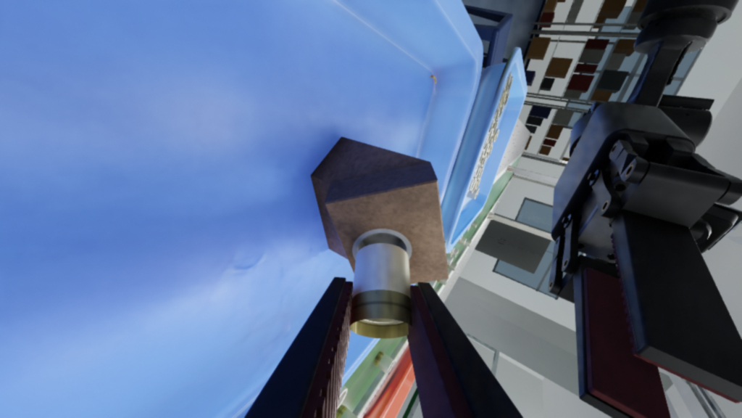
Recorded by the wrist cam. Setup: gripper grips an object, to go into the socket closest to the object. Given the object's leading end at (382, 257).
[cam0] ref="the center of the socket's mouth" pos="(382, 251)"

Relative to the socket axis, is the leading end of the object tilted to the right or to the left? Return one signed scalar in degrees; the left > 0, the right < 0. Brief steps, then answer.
Leading end at (382, 257)
30 mm back along its center line: (381, 329)
If it were straight, that would be at (383, 320)
The difference has a component of 2.0 px to the left
At about 2.82 px/mm, that's 2.0 / 2.82 = 0.7 mm
Its tail end leans asin(0.7 / 30) = 1° that way, so its leading end points to the right
Final answer: -1
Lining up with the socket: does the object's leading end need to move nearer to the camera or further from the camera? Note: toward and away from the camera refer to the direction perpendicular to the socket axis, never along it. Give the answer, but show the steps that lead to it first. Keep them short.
Leading end at (382, 257), socket at (382, 251)
Gap along the axis ≈ 9.5 mm
Pushed straight in, it lands at (381, 243)
Its miss has a component of 8.9 px nearer to the camera
Scale that way ≈ 1.54 px/mm
Offset = 8.9 / 1.54 = 5.8 mm
Final answer: Further
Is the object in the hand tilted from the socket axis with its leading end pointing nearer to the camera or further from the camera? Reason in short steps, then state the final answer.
Leading end at (382, 257)
30 mm back along its center line: (381, 329)
If it were straight, that would be at (383, 320)
The difference has a component of 11.2 px further from the camera
At about 1.59 px/mm, that's 11.2 / 1.59 = 7.0 mm
Its tail end leans asin(7.0 / 30) = 13° that way, so its leading end points nearer to the camera
Final answer: Nearer
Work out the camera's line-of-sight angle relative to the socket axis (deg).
44°
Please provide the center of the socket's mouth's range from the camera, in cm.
12.5 cm
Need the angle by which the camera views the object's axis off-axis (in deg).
59°
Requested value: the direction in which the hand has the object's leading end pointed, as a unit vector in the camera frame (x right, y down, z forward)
[0.04, -0.74, 0.67]
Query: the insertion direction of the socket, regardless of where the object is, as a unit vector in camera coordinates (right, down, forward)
[0.02, -0.57, 0.82]
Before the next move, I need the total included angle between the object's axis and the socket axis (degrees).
14°
